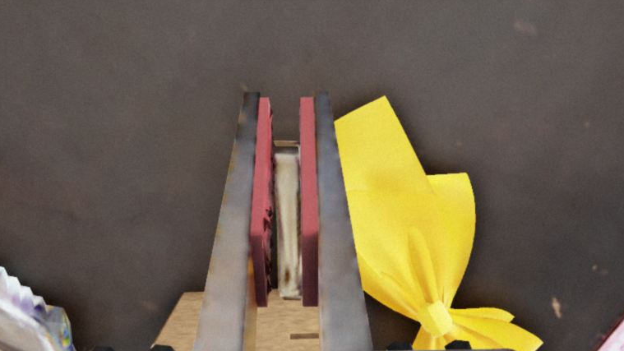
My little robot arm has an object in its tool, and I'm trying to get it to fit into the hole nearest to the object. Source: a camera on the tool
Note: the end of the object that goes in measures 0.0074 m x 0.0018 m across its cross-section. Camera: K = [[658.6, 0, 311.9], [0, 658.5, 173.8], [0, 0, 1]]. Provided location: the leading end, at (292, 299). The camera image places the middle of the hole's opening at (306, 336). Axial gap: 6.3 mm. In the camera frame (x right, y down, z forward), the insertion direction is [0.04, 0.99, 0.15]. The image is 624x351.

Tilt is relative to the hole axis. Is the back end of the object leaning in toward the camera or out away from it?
toward
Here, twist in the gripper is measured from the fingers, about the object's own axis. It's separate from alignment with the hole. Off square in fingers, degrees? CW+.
+7°
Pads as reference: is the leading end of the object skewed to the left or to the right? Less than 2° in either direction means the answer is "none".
none
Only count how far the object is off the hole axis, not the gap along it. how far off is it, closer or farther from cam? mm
farther, 10.1 mm
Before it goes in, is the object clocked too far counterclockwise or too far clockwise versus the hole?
clockwise
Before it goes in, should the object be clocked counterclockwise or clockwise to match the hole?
counterclockwise
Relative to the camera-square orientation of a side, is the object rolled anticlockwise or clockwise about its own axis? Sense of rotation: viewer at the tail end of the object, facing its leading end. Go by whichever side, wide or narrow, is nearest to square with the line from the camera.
clockwise
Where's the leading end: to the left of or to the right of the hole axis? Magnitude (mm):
3.2 mm left
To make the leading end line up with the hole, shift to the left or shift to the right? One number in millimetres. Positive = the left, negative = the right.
-3.2
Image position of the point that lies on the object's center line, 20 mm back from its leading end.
(289, 235)
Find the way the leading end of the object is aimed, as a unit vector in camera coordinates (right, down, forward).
[0.01, 0.89, 0.45]
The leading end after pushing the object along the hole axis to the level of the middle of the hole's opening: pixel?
(293, 321)
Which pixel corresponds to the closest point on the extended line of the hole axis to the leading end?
(305, 312)
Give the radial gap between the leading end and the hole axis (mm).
10.6
